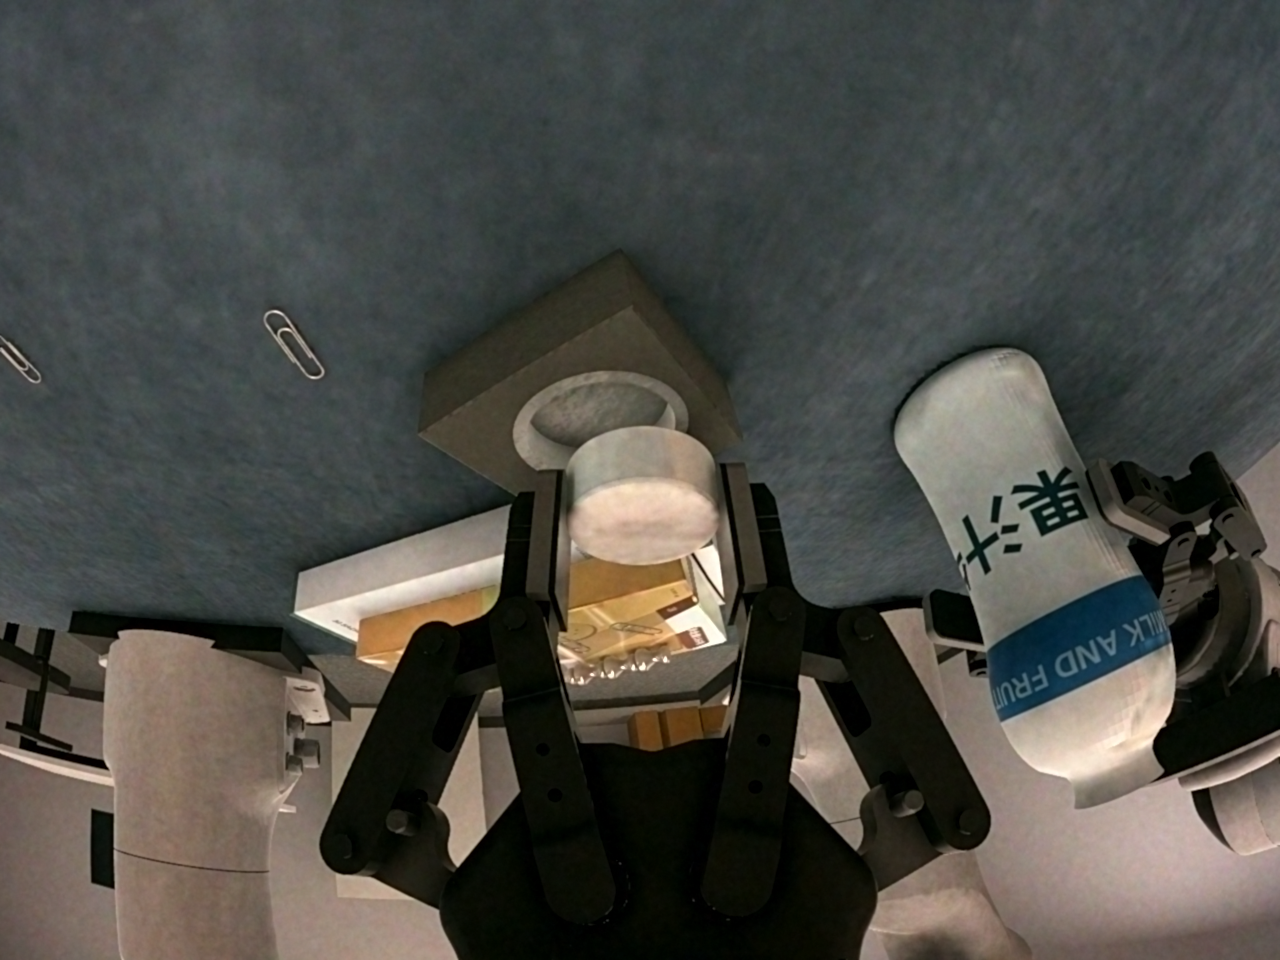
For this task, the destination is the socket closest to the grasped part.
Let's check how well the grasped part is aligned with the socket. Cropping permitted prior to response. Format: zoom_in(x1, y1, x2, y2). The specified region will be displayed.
zoom_in(420, 200, 800, 580)
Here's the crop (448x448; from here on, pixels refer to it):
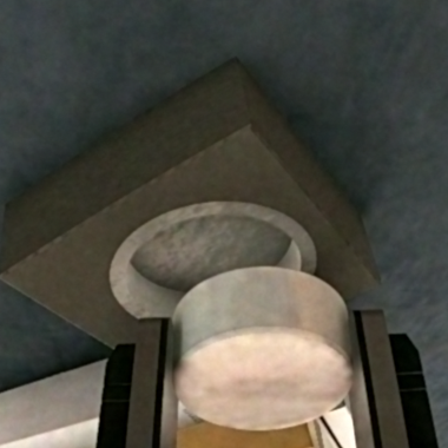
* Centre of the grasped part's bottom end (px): (260, 325)
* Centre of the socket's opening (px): (214, 274)
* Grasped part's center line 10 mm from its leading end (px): (262, 360)
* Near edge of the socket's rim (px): (202, 215)
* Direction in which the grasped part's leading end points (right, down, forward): [-0.04, -0.79, 0.61]
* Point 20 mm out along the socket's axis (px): (223, 345)
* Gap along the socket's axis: 1.29 cm
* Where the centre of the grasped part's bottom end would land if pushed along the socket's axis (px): (252, 281)

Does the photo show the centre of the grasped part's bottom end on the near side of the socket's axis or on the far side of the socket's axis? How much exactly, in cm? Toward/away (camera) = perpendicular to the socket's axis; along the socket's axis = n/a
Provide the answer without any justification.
0.49 cm to the far side

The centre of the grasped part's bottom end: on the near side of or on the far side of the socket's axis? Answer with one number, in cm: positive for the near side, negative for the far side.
-0.49

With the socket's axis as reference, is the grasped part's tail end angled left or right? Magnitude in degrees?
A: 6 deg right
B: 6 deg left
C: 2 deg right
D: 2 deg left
B

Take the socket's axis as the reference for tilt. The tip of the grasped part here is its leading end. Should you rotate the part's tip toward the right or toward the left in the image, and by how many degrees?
Toward the left, 6°

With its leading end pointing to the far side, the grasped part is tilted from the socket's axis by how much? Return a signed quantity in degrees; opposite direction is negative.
4
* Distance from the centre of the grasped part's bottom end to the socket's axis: 1.01 cm
